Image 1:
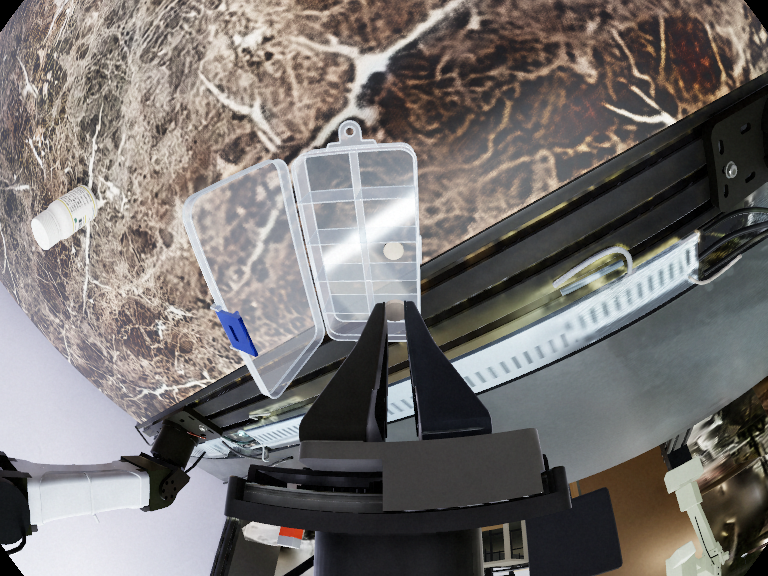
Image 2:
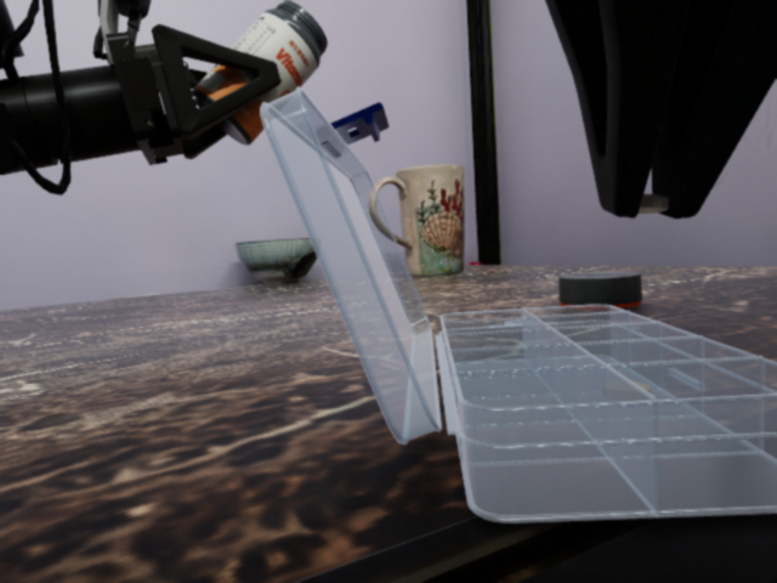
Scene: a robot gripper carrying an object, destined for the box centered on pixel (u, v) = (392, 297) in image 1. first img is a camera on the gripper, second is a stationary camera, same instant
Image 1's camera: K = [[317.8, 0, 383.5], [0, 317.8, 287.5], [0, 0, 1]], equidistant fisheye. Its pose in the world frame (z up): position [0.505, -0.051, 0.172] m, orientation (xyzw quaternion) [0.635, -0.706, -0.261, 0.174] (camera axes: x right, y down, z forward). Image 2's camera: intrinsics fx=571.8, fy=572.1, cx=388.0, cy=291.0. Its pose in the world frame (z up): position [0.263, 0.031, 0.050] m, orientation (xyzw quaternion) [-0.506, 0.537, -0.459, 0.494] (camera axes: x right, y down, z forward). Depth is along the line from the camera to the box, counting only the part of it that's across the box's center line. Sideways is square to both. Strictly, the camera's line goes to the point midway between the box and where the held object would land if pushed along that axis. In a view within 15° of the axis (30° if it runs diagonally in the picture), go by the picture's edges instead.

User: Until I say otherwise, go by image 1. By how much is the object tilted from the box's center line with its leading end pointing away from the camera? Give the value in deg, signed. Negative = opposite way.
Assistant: 0.4
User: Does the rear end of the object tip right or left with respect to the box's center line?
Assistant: Right
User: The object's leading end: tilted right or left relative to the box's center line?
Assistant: Left
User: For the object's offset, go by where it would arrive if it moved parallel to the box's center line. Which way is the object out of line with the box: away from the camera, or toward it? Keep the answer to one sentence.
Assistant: It is out of line toward the camera.
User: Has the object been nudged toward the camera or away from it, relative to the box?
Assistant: Toward it
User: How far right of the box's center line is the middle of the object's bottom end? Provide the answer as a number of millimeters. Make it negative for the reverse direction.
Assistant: 2
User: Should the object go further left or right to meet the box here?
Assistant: left
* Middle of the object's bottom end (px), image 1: (395, 307)
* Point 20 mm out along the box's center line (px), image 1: (390, 320)
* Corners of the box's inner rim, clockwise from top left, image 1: (365, 281), (417, 280), (418, 312), (370, 313)
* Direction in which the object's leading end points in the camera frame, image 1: [0.00, -0.59, 0.81]
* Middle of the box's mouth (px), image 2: (658, 350)
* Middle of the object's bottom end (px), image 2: (643, 213)
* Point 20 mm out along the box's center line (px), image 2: (656, 261)
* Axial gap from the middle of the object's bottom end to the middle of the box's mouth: 31 mm
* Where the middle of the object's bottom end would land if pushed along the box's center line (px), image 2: (646, 335)
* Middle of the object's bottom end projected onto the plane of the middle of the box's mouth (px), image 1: (398, 272)
